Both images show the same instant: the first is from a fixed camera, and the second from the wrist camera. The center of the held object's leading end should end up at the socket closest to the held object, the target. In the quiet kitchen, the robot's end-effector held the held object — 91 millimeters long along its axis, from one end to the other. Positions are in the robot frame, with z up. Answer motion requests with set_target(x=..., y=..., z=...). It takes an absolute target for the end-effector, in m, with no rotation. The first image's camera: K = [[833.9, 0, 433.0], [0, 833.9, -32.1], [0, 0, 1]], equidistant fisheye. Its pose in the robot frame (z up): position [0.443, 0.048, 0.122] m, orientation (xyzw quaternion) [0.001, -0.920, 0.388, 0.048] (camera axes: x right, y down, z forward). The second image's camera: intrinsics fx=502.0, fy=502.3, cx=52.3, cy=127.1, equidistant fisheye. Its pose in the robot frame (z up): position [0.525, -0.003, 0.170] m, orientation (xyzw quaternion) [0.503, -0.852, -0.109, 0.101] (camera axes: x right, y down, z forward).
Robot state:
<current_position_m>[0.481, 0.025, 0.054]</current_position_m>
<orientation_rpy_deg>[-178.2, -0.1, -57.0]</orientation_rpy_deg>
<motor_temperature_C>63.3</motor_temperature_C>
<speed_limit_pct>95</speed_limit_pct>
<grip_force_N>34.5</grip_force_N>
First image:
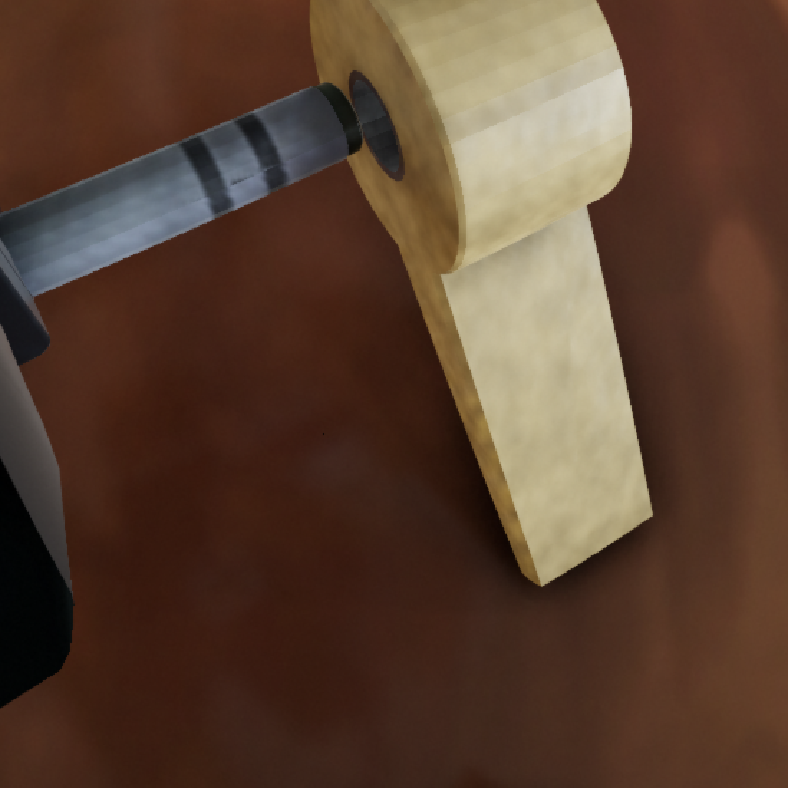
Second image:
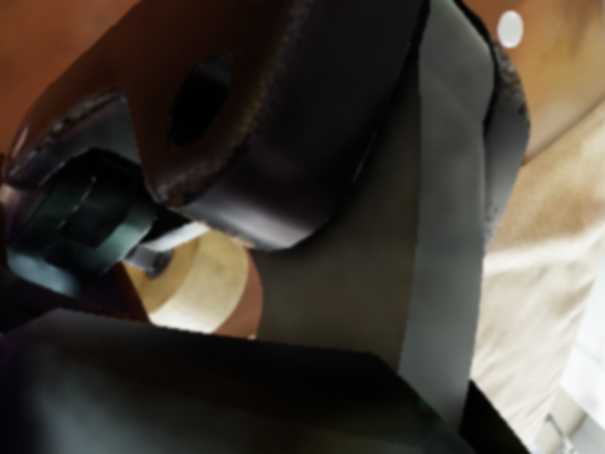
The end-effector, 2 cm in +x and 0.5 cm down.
set_target(x=0.501, y=0.025, z=0.049)
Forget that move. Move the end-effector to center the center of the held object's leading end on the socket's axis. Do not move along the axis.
set_target(x=0.481, y=0.026, z=0.051)
